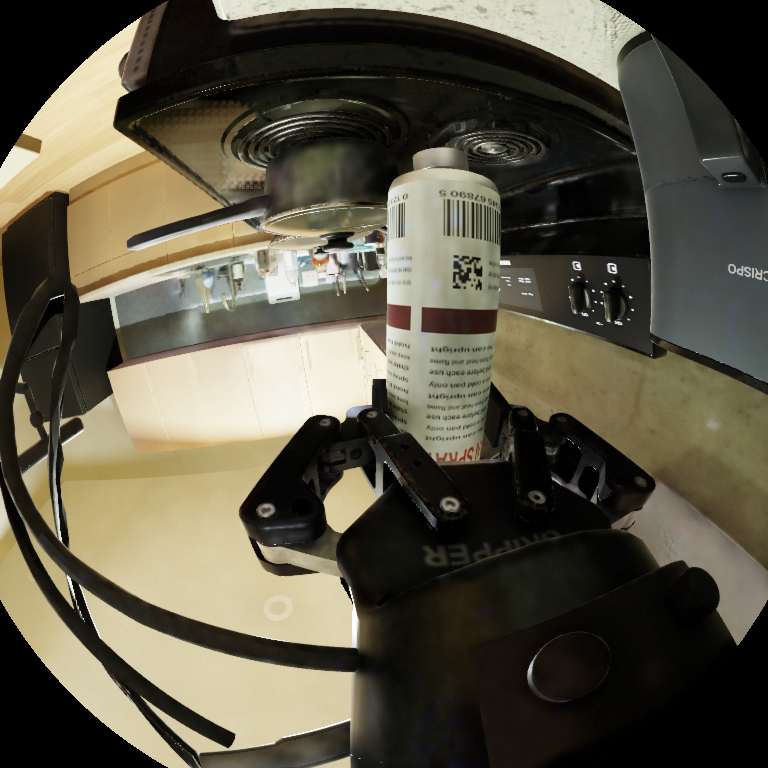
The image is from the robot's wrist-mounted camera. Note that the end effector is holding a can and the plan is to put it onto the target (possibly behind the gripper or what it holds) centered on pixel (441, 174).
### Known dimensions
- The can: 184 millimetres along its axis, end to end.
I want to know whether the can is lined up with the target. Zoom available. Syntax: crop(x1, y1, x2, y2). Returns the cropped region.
crop(310, 100, 600, 390)
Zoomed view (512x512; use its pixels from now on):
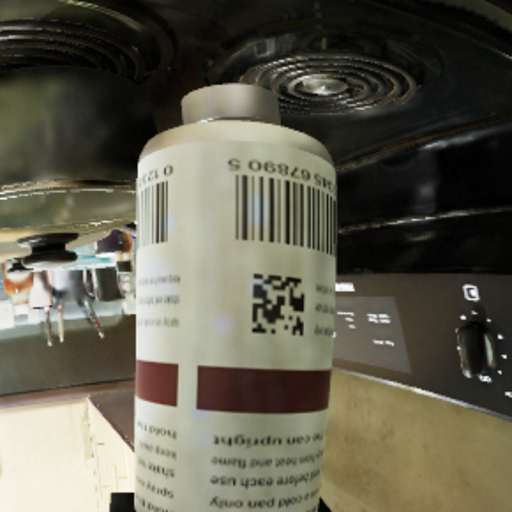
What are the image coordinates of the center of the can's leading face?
[236, 151]
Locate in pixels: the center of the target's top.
[232, 132]
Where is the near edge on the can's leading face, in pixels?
[233, 118]
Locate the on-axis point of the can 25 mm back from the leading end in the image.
[236, 237]
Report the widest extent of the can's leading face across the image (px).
187
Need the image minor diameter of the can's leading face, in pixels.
57
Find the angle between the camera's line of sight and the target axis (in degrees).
72.4
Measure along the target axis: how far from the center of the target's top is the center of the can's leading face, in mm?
5.4 mm
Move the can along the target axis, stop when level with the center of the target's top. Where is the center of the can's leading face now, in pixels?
[234, 133]
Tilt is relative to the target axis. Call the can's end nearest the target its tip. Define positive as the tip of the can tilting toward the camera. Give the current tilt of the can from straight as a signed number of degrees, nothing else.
-3.2
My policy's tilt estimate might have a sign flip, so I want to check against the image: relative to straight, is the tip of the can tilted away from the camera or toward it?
The tip is tilted away from the camera.
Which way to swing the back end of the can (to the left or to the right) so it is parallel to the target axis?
Right
